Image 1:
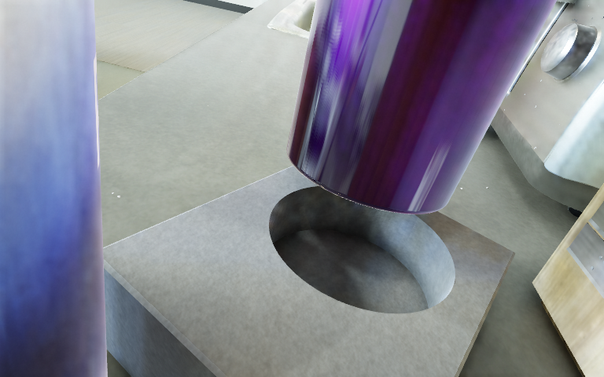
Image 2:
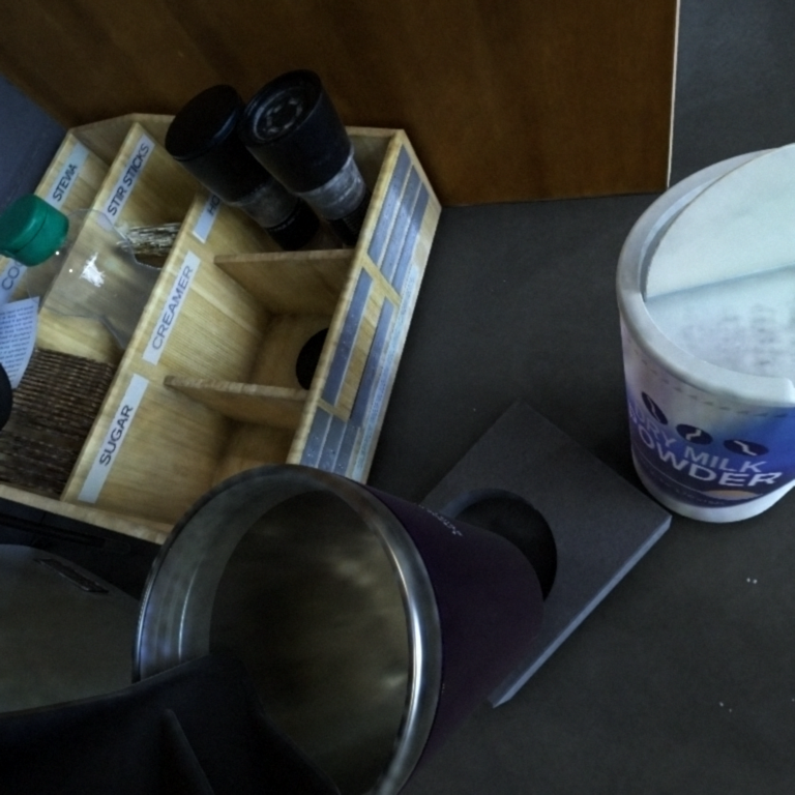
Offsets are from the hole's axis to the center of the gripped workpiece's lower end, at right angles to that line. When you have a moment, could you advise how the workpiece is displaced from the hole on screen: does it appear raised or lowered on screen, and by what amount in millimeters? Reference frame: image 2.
Lowered, 22.9 mm
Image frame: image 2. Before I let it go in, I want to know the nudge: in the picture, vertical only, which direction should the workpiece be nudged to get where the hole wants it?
Up
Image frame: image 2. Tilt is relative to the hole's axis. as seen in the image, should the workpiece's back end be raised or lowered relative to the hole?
it should be raised.
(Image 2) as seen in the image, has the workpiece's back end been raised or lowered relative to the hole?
it's been lowered.
